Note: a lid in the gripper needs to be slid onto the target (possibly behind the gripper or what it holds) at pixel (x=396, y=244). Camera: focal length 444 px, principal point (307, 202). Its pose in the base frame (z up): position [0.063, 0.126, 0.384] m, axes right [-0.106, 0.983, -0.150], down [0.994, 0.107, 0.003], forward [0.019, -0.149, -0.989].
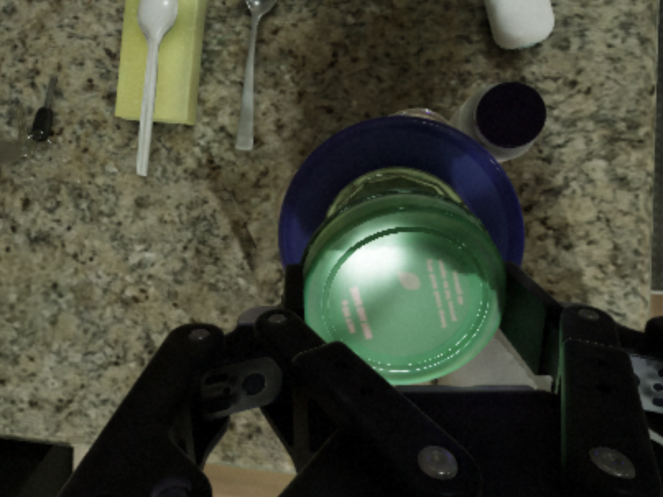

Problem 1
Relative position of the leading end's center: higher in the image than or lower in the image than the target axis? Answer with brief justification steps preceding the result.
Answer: Leading end at (396, 281), target at (396, 244)
Gap along the axis ≈ 31.1 mm
Pushed straight on, it lands at (393, 268)
Its miss has a component of 24.3 px down in the image
Scale that way ≈ 2.3 px/mm
Offset = 24.3 / 2.3 = 10.6 mm
So: lower
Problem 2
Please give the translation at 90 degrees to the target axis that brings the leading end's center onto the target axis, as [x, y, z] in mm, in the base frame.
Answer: [-10.6, 0.3, 0.0]
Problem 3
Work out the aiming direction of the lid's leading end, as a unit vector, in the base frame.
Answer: [-0.31, -0.18, -0.93]
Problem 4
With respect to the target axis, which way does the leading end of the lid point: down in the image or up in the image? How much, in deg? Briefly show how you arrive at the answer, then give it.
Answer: Leading end at (396, 281)
10 mm back along its center line: (402, 296)
If it were straight, that would be at (398, 287)
The difference has a component of 9.6 px down in the image
At about 2.91 px/mm, that's 9.6 / 2.91 = 3.3 mm
Its rear end leans asin(3.3 / 10) = 19° that way, so its leading end points up in the image
So: 19° up
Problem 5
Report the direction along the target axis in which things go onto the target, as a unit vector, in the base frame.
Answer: [0.00, 0.00, -1.00]
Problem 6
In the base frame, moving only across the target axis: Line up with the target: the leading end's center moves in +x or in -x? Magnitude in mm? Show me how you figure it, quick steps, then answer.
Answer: Move right ≈ 1.5 mm, along [-0.11, 0.99, 0.00]
Move down in the image ≈ -10.6 mm, along [0.99, 0.11, 0.00]
x: 1.5 × -0.11 + -10.6 × 0.99 = -10.7 mm
So: 10.7 mm -x
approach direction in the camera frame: [0.15, 0.00, 0.99]
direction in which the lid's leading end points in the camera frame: [0.00, -0.33, 0.94]
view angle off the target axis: 6°
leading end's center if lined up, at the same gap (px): (401, 252)
